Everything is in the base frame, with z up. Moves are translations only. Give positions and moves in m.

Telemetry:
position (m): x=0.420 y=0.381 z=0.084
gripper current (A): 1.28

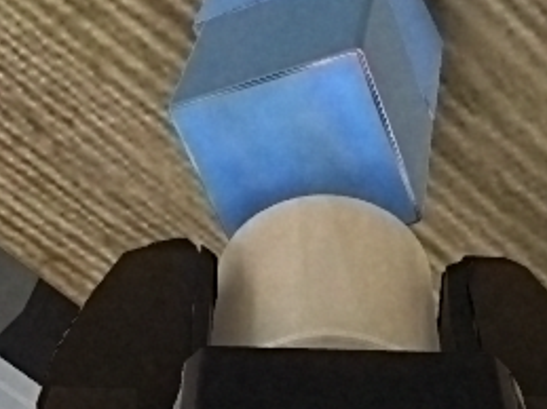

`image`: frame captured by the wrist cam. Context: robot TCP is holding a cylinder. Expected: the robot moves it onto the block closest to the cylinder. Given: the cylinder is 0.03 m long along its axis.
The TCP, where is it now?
x=0.420 y=0.381 z=0.084
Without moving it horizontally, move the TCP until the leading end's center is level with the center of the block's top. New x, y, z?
x=0.420 y=0.381 z=0.067
